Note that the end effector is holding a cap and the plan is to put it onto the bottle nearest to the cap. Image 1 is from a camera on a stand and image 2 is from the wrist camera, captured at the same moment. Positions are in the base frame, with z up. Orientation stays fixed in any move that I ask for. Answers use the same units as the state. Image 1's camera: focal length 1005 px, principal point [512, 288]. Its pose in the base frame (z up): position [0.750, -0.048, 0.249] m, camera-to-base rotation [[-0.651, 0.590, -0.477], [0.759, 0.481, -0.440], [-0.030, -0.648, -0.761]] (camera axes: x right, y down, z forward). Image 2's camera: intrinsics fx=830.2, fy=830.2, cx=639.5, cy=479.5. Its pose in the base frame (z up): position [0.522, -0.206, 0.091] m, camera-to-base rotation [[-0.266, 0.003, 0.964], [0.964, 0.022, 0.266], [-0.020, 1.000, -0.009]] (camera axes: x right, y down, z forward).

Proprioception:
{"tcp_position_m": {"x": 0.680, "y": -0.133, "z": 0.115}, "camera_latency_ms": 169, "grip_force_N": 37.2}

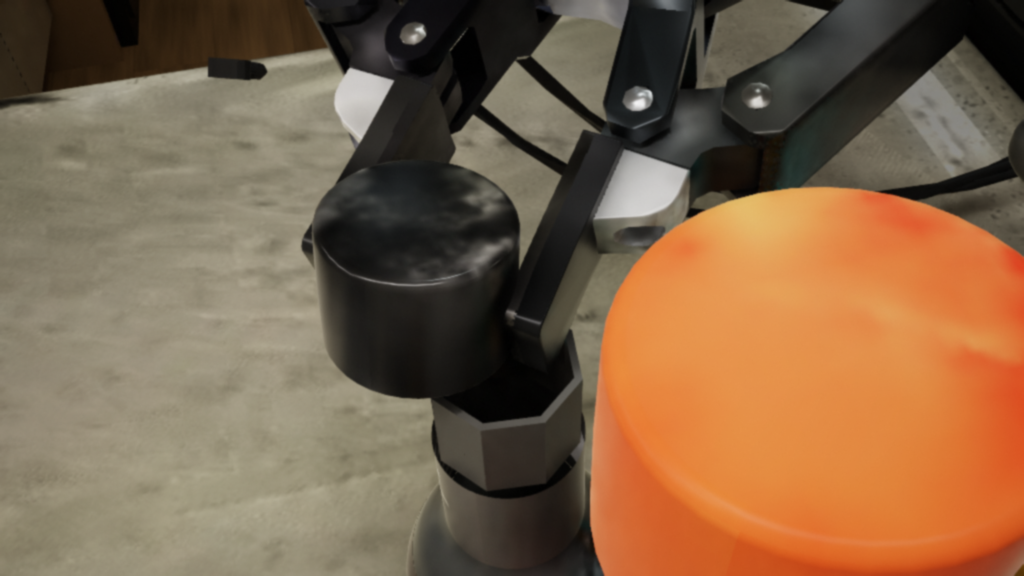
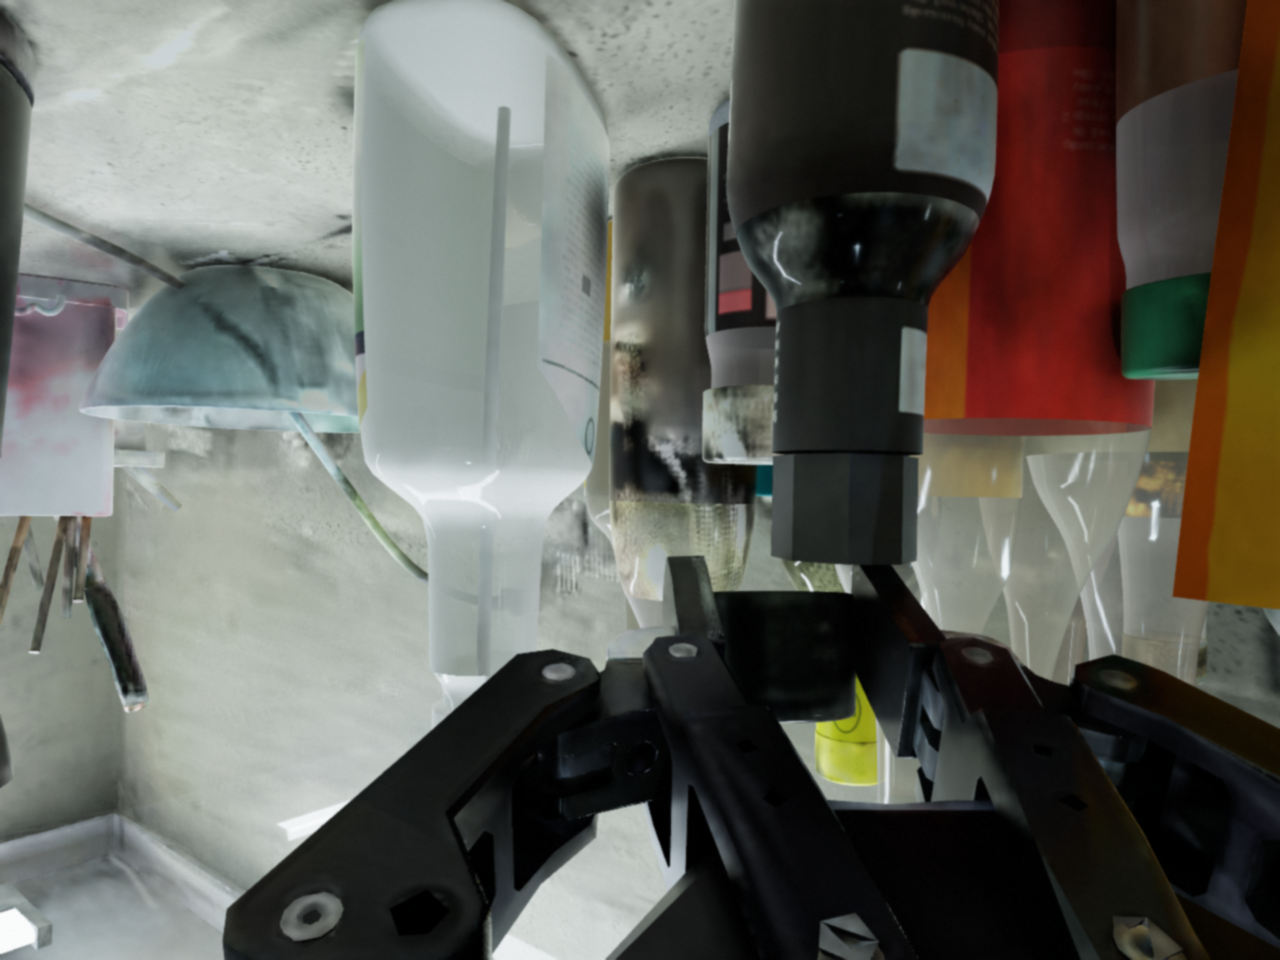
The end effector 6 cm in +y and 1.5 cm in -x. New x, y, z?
{"x": 0.665, "y": -0.073, "z": 0.115}
